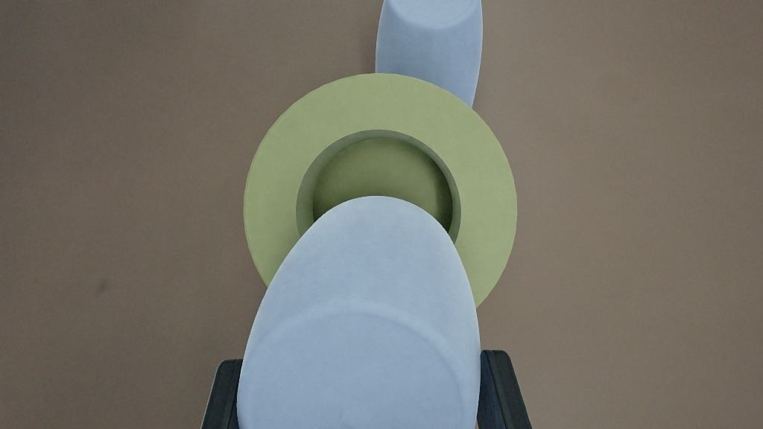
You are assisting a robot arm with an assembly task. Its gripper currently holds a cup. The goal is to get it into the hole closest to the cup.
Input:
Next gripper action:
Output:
Swing the cup's back end 4.0 degrees toward the top of the picture, pivoting on its leading end. Move the cup 3.04 cm toward the top of the picture. Then push it straight in.
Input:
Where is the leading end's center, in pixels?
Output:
(377, 278)
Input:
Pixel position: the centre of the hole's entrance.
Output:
(377, 213)
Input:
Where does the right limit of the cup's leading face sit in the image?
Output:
(460, 279)
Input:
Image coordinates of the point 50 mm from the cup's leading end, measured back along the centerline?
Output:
(370, 320)
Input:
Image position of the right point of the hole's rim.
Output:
(461, 213)
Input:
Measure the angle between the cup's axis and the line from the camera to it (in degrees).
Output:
16.8 degrees
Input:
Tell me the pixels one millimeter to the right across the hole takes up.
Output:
2.1
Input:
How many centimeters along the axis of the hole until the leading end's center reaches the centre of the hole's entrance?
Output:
Can't tell exactly when looking along the axis: probably 0.00 to 1.00 cm. A side view would help.
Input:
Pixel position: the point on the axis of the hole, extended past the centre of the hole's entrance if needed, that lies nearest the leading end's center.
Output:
(376, 213)
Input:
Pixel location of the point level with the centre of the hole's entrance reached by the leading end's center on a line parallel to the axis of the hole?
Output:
(377, 276)
